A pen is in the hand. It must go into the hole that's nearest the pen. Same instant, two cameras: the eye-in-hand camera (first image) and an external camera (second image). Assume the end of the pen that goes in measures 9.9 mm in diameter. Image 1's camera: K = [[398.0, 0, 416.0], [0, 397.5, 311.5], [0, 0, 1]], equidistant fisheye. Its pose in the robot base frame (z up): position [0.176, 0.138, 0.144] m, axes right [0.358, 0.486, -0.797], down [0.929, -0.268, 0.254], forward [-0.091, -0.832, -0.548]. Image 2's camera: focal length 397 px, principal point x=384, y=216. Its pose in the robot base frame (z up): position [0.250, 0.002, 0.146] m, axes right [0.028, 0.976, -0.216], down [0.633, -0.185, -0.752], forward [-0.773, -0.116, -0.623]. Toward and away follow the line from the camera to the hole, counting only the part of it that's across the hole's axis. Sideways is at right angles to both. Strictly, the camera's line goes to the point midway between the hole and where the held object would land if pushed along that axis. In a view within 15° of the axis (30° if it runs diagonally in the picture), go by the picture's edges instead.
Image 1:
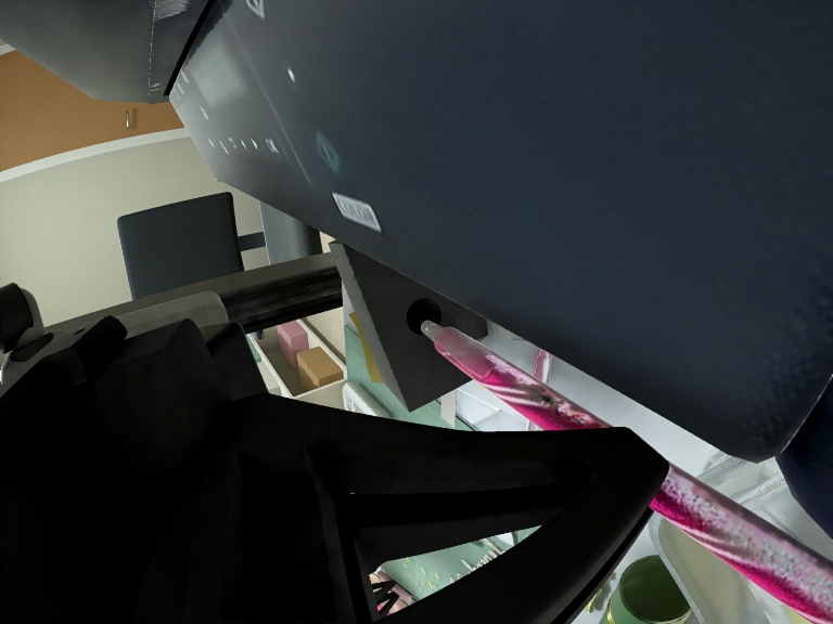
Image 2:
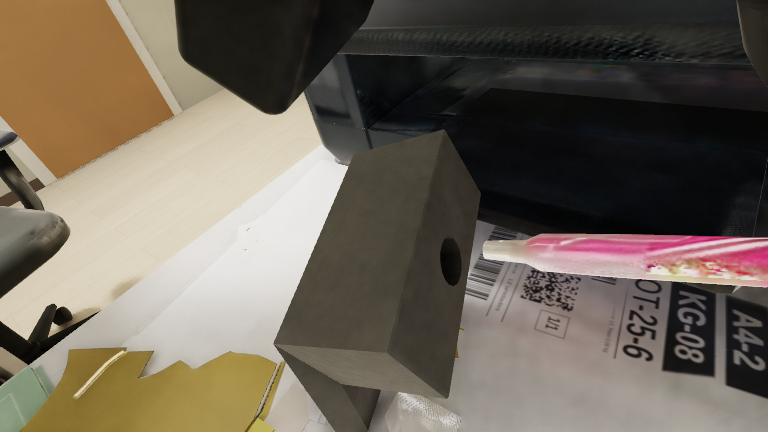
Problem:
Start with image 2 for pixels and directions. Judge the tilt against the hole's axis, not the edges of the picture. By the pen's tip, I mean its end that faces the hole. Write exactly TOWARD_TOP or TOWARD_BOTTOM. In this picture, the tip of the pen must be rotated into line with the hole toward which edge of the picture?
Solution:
TOWARD_BOTTOM

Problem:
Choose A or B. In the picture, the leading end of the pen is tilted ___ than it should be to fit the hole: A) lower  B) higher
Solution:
B

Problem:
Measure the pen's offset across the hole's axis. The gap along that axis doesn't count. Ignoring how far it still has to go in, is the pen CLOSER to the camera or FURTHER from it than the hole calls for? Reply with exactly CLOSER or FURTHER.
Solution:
CLOSER

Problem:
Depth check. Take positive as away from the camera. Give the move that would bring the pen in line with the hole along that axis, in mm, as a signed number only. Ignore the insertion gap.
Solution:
+3.2

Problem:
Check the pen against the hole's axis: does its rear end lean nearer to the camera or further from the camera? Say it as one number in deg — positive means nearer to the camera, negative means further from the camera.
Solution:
2

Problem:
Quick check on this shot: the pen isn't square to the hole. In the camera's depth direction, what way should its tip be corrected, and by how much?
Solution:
Toward the camera, 2°

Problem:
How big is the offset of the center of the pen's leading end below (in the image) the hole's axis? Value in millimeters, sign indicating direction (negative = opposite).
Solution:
-2.6

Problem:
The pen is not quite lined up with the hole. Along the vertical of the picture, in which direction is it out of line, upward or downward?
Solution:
Upward

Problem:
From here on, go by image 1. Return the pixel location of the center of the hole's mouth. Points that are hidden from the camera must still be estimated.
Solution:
x=424, y=316

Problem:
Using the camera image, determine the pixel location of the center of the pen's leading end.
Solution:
x=427, y=326

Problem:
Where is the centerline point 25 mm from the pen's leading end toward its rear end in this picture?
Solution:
x=461, y=350

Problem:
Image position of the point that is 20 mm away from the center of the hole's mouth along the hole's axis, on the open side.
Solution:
x=445, y=327

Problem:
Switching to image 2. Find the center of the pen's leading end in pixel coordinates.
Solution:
x=486, y=249

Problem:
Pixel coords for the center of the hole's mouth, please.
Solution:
x=451, y=261

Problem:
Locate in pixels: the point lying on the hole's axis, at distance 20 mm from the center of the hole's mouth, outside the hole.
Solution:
x=516, y=256

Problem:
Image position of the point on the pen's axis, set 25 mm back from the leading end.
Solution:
x=581, y=254

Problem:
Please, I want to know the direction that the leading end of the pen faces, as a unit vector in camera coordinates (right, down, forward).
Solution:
[-0.80, 0.01, 0.60]

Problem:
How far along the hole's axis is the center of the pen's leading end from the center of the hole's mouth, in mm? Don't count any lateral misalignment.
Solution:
12.7 mm

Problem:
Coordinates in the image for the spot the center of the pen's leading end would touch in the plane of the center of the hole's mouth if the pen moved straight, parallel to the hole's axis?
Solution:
x=446, y=253

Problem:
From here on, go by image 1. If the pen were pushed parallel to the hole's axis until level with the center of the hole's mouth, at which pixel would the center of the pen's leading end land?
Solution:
x=415, y=320
